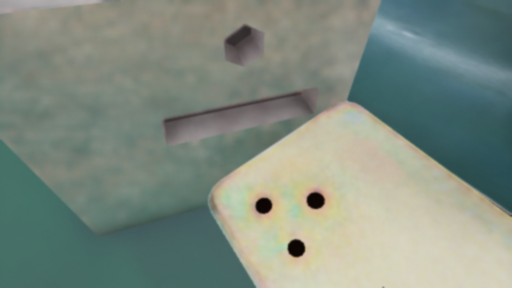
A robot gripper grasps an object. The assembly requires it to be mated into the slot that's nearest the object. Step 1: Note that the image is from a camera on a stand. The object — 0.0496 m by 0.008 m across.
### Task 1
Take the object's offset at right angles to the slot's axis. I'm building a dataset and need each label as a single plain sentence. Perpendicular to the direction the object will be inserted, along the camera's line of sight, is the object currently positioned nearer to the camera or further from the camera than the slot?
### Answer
It is positioned nearer to the camera.
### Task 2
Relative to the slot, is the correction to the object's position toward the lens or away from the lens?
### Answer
Away from the lens
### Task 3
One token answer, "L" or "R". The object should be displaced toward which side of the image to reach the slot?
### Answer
L
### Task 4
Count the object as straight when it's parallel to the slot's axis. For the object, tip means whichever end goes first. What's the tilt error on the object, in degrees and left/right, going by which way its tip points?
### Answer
15° left
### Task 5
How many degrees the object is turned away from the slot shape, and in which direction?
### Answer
13° counterclockwise
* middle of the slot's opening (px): (245, 115)
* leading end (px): (278, 147)
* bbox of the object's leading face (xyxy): [205, 96, 341, 199]
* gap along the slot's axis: 21 mm
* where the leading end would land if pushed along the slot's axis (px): (254, 98)
